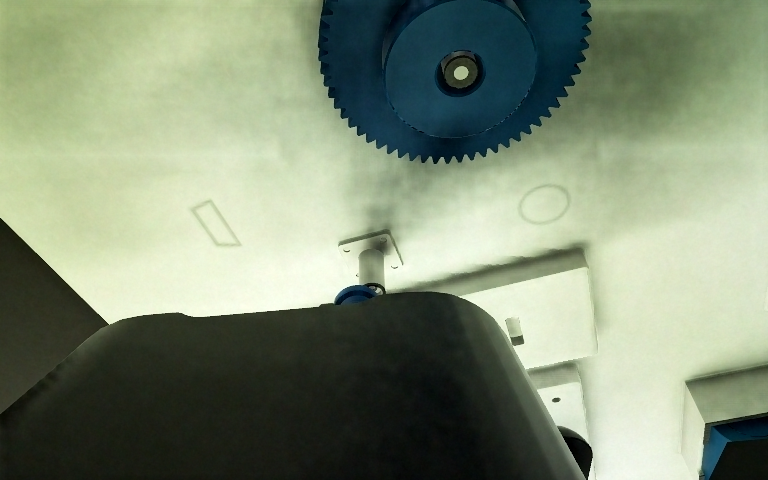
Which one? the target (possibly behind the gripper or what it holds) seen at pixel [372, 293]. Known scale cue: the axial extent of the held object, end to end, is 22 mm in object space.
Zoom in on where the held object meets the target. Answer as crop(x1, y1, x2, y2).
crop(310, 260, 410, 360)
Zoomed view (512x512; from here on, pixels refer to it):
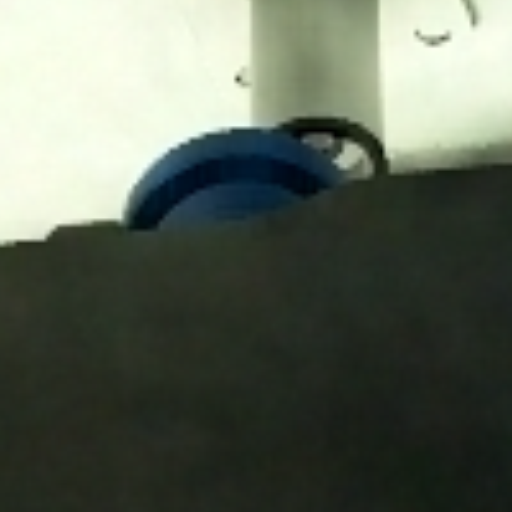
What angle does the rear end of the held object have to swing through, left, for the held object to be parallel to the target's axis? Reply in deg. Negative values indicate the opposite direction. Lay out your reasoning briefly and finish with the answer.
Leading end at (244, 235)
10 mm back along its center line: (241, 322)
If it were straight, that would be at (244, 369)
The difference has a component of 1.9 px left
At about 17.88 px/mm, that's 1.9 / 17.88 = 0.1 mm
Its rear end leans asin(0.1 / 10) = 1° that way, so its leading end points right
Final answer: -1
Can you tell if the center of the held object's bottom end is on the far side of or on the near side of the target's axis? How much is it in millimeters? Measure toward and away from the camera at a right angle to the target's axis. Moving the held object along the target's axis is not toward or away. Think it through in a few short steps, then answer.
Leading end at (244, 235), target at (317, 171)
Gap along the axis ≈ 4.9 mm
Pushed straight on, it lands at (244, 173)
Its miss has a component of 1.5 px to the far side
Scale that way ≈ 11.27 px/mm
Offset = 1.5 / 11.27 = 0.1 mm
Final answer: Far side, 0.1 mm
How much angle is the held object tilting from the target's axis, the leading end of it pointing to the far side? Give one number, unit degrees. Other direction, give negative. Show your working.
If it were straight, the held object would be seen about 49° from end-on
It's seen about 29° from end-on
Its rear end leans 49 - 29 = 20° to the near side, so its leading end points to the far side
Final answer: +20
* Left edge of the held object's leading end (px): (118, 236)
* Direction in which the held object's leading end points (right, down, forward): [-0.03, -0.38, 0.92]
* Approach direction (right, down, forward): [-0.03, -0.67, 0.74]
